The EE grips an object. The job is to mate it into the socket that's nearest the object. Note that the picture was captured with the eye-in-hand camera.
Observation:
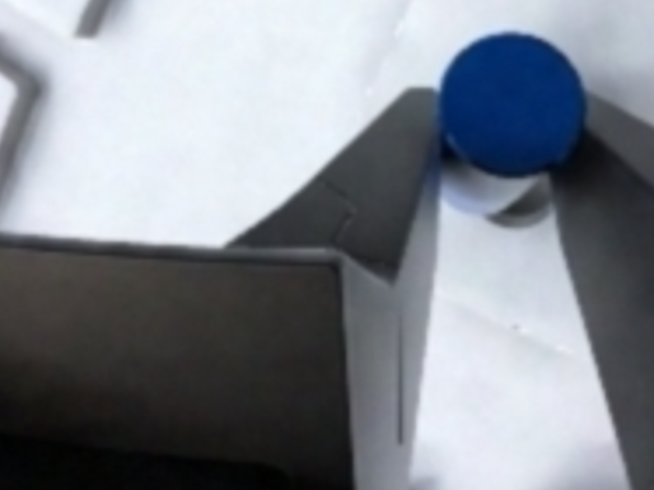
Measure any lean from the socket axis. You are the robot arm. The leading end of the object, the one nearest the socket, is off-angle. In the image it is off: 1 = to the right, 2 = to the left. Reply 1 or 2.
2

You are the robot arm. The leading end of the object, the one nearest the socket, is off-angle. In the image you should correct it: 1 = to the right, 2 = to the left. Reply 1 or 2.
1

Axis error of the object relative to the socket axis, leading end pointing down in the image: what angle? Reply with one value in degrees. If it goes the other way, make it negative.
14

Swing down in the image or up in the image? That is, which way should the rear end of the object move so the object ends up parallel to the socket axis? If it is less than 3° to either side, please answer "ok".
down

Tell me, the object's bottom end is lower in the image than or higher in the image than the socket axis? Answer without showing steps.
higher

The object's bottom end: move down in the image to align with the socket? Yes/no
yes

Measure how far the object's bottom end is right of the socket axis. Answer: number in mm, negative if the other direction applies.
-6

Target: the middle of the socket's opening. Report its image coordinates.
[515, 181]

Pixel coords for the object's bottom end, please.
[478, 167]

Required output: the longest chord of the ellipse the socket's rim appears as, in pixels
95 px

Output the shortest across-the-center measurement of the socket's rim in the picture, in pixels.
93 px

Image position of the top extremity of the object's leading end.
[478, 119]

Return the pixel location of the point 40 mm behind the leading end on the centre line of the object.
[503, 120]

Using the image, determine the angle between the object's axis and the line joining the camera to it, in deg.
9°

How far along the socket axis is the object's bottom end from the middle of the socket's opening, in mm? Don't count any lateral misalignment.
Unclear when looking along the axis: probably 6 to 21 mm. A look from the side would help.

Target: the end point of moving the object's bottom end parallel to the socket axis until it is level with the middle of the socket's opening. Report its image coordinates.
[483, 161]
